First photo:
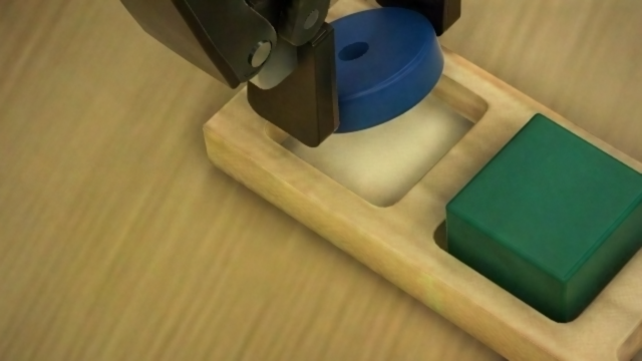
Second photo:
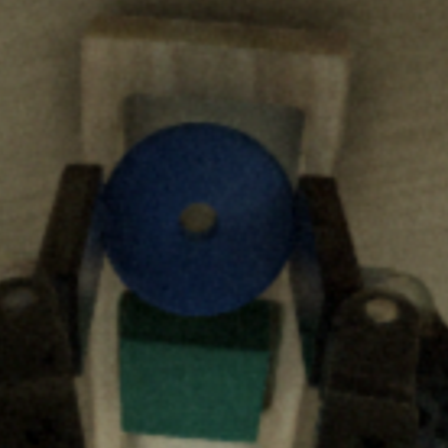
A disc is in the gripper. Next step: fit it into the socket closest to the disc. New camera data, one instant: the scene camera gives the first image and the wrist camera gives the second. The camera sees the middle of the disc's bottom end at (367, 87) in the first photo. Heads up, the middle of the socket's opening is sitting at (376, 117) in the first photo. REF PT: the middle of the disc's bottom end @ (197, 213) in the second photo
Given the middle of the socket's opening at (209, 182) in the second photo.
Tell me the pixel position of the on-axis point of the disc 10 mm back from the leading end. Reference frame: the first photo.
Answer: (353, 52)

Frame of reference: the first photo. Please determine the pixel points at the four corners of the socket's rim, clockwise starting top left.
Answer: (258, 130), (366, 28), (494, 104), (386, 213)

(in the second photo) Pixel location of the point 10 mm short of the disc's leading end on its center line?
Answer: (198, 222)

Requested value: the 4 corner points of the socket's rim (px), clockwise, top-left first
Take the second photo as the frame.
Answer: (116, 92), (313, 107), (292, 262), (116, 248)

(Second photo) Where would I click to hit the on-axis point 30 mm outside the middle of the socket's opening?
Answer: (199, 266)

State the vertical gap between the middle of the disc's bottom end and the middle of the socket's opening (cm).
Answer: 1.3 cm

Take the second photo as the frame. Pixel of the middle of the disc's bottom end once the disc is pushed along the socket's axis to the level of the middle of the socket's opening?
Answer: (201, 180)

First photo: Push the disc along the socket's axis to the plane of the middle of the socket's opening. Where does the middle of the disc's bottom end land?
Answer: (370, 121)

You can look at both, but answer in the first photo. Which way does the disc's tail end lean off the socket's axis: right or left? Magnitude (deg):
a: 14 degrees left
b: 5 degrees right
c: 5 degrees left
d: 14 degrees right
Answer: a

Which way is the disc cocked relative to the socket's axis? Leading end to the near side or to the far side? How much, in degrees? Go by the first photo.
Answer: near side, 20 degrees

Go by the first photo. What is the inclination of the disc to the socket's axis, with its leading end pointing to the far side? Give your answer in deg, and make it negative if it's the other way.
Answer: -20

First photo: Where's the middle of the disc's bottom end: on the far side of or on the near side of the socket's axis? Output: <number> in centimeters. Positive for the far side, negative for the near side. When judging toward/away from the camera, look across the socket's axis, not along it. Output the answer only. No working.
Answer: -0.1

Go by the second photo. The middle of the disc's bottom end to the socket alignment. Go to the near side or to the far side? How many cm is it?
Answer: 0.0 cm

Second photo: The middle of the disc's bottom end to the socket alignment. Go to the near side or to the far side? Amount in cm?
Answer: 0.0 cm
